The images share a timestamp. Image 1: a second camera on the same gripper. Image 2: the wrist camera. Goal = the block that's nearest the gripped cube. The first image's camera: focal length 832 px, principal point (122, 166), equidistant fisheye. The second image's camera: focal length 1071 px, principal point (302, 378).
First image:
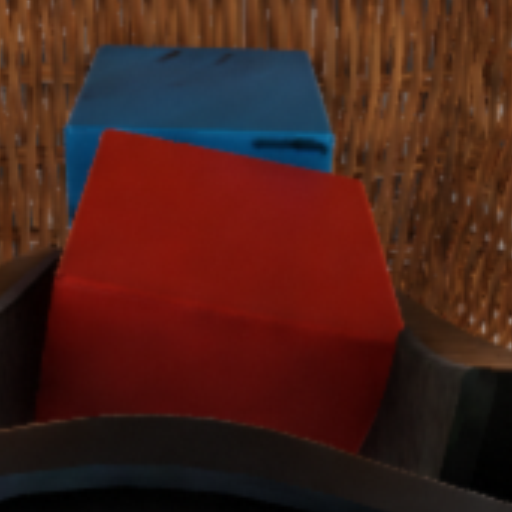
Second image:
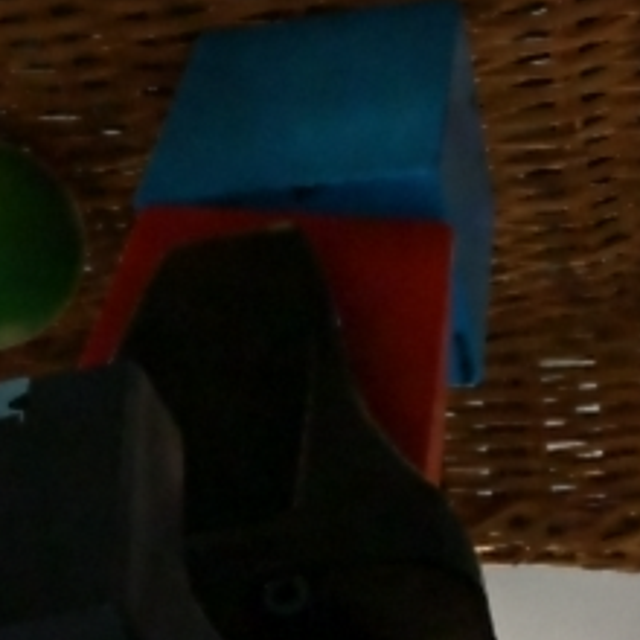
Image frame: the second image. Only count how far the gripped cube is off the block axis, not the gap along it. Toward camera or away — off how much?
3.1 mm away from the camera.
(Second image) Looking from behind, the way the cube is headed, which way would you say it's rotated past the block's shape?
Clockwise.
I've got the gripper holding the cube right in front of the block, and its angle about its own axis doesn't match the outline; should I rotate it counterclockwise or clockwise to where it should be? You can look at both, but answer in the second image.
Rotate it 11° counterclockwise.
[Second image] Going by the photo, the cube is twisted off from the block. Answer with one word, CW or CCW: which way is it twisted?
CW
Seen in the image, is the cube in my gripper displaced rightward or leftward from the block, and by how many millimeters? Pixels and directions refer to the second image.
Leftward, 1.3 mm
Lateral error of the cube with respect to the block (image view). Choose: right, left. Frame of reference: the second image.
Left
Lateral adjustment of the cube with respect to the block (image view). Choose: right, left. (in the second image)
Right
